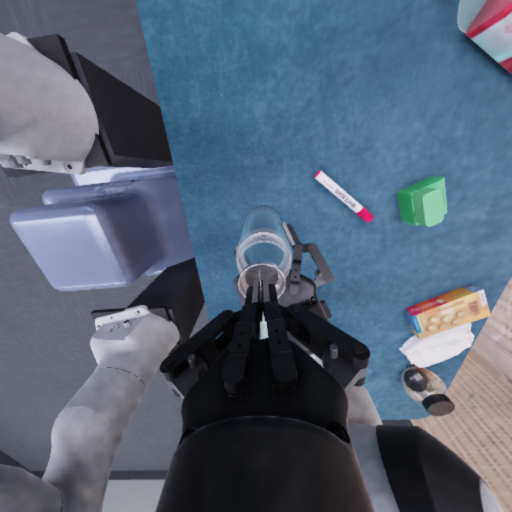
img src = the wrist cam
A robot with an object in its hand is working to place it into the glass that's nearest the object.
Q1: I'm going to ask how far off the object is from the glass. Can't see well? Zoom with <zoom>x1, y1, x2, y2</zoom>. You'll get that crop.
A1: <zoom>200, 230, 310, 340</zoom>
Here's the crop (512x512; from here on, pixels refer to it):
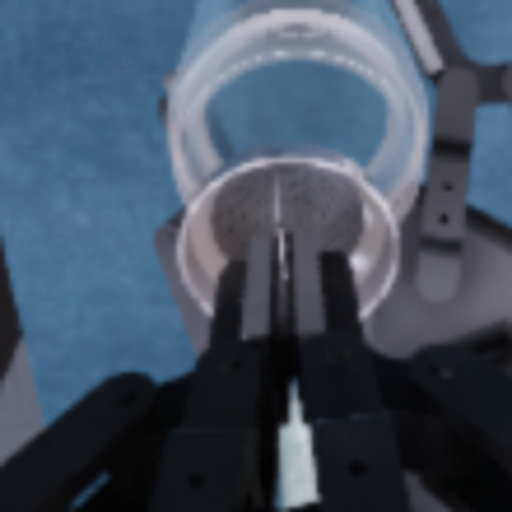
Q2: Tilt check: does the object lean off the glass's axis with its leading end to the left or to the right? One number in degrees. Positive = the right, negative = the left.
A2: -1
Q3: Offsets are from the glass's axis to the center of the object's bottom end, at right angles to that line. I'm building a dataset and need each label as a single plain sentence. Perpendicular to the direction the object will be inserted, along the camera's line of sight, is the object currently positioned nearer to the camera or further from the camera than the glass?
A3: It is positioned further from the camera.
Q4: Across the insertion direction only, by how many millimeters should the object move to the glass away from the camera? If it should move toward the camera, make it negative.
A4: -12.0 mm
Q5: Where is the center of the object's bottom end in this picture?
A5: (287,220)
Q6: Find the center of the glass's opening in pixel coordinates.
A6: (297,166)
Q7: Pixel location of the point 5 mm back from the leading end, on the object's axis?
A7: (288,231)
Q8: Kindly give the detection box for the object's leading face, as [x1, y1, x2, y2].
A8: [201, 144, 373, 290]
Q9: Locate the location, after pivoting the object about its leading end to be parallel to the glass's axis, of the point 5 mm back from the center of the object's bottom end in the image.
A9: (287,231)
